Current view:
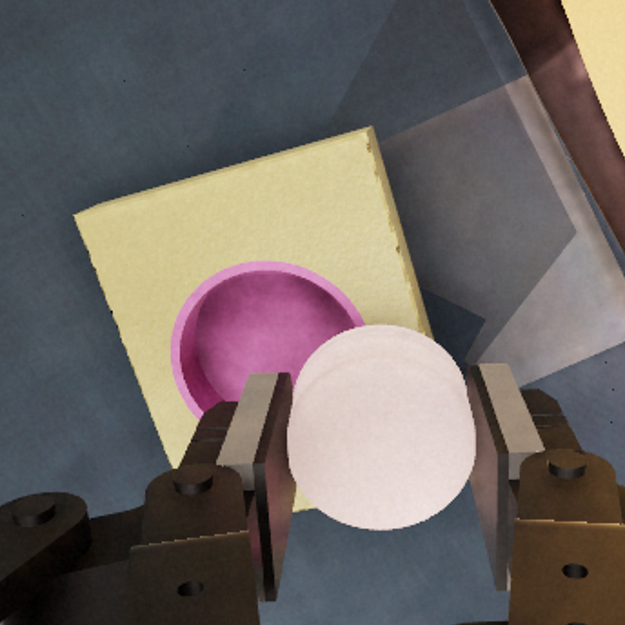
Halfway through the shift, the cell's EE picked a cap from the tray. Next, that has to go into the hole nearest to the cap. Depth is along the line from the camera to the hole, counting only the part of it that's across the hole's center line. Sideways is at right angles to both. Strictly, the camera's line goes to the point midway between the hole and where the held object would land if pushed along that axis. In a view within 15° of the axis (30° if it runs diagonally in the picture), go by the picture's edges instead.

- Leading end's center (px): (380, 407)
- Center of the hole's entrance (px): (271, 361)
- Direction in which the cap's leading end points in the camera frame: [-0.04, -0.34, 0.94]
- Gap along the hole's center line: 3.1 mm
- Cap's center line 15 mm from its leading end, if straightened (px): (372, 441)
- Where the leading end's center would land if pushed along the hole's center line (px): (382, 400)
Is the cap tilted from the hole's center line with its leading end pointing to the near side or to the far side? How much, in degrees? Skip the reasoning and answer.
0.0°
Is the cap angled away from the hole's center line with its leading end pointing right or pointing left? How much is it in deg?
Left, 6.1°
